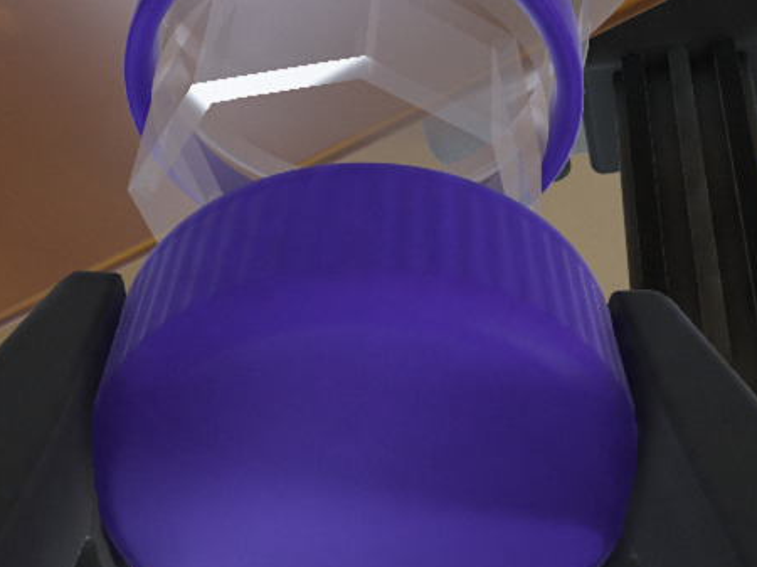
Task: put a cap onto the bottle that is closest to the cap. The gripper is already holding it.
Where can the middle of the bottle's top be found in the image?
[337, 220]

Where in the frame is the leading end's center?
[365, 365]

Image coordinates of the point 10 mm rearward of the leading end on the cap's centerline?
[363, 491]

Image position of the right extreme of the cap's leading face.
[607, 382]

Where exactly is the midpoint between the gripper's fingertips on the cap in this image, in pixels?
[363, 346]

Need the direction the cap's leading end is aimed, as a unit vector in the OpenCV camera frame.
[0.01, -0.67, 0.75]

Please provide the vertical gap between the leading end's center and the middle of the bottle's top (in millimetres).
5

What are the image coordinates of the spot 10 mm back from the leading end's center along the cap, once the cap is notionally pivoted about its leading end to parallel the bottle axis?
[352, 508]

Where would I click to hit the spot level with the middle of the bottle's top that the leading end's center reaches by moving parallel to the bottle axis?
[371, 299]

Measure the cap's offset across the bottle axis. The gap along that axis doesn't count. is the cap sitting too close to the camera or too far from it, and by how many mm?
too far from the camera, 7 mm

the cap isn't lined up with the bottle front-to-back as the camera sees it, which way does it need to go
forward, toward the camera

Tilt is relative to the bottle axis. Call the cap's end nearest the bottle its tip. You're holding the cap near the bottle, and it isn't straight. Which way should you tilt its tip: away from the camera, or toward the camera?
toward

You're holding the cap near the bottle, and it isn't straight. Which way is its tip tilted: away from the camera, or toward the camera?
away

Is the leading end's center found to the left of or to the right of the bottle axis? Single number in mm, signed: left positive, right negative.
-3

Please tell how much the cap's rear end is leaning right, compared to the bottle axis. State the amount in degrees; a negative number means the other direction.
3

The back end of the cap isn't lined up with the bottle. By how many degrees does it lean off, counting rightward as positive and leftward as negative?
+3°
